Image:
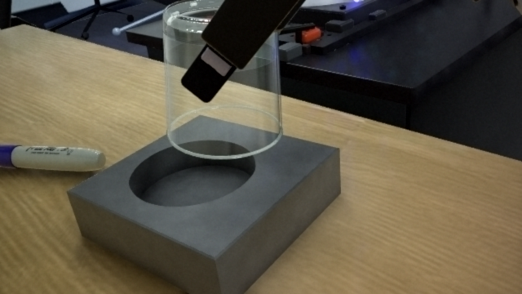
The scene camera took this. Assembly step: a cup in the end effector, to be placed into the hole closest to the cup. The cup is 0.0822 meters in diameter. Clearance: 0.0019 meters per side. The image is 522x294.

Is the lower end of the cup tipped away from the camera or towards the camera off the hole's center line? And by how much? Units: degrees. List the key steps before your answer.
Lower end at [225, 131]
30 mm back along its center line: [223, 92]
If it were straight, that would be at [219, 92]
The difference has a component of 0.4 px towards the camera
At about 0.54 px/mm, that's 0.4 / 0.54 = 0.7 mm
Its tail end leans asin(0.7 / 30) = 1° that way, so its lower end points away from the camera
=> 1 degree away

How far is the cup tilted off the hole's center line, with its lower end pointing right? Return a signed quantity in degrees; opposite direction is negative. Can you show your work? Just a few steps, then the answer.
Lower end at [225, 131]
30 mm back along its center line: [223, 92]
If it were straight, that would be at [219, 92]
The difference has a component of 4.2 px right
At about 1.46 px/mm, that's 4.2 / 1.46 = 2.9 mm
Its tail end leans asin(2.9 / 30) = 6° that way, so its lower end points left
=> -6

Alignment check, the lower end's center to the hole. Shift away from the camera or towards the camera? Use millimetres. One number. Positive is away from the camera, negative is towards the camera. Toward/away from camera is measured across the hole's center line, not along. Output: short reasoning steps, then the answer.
Lower end at [225, 131], hole at [192, 170]
Gap along the axis ≈ 13.7 mm
Pushed straight in, it lands at [227, 148]
Its miss has a component of 15.0 px away from the camera
Scale that way ≈ 0.68 px/mm
Offset = 15.0 / 0.68 = 22.1 mm
=> -22.1

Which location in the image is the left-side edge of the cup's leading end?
[166, 136]

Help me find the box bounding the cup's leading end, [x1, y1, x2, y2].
[166, 107, 283, 160]

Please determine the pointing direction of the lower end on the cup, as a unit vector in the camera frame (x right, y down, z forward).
[0.00, 0.88, 0.48]

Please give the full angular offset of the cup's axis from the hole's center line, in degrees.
6
